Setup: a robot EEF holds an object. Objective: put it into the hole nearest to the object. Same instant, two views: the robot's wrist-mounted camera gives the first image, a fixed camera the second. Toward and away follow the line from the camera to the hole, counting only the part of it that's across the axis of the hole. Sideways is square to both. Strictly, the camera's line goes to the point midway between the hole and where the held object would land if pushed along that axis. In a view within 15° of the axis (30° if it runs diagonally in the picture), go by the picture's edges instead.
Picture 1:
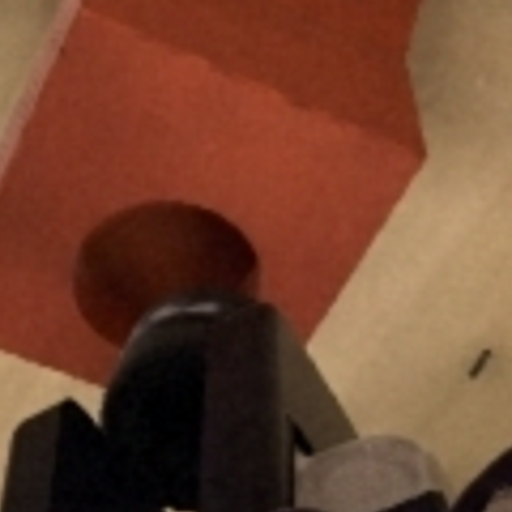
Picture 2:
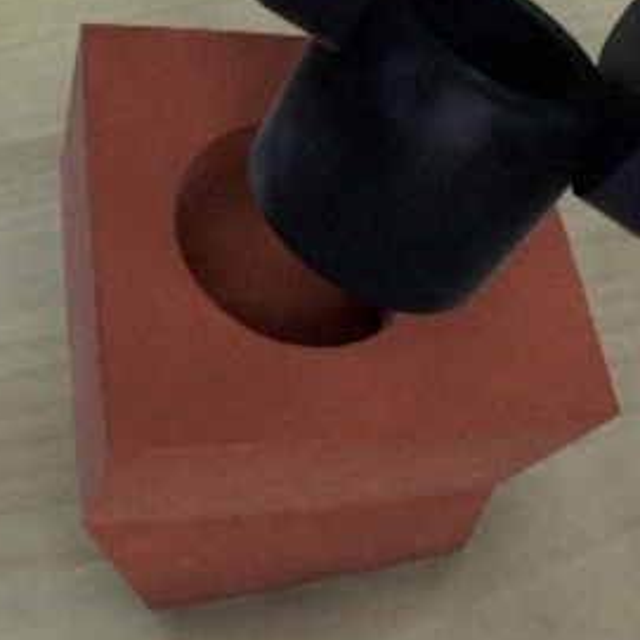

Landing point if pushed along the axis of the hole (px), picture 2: x=317, y=287

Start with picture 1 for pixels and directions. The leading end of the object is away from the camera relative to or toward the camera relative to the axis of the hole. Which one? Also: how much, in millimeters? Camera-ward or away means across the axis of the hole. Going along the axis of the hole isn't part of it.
2.1 mm away
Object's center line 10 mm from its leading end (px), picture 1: x=200, y=407
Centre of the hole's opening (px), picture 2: x=303, y=227
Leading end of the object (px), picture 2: x=374, y=205

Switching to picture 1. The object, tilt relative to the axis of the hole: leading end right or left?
Right
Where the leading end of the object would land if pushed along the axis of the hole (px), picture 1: x=212, y=299
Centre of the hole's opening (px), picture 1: x=167, y=283
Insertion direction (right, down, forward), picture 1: [0.00, -0.55, 0.83]
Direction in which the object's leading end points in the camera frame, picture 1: [0.09, -0.32, 0.94]

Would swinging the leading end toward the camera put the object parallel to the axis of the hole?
Yes

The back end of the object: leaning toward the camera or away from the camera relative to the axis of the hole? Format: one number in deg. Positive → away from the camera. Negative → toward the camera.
-14
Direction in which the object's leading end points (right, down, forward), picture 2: [-0.40, 0.65, 0.65]
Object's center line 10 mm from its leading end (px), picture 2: x=441, y=109
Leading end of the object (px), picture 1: x=210, y=369

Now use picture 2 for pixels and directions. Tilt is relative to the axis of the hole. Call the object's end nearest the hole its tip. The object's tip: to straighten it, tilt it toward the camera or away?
Away, by 16°.

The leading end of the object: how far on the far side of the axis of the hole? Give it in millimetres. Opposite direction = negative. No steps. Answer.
-4.6

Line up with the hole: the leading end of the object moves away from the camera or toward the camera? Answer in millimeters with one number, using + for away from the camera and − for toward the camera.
4.6
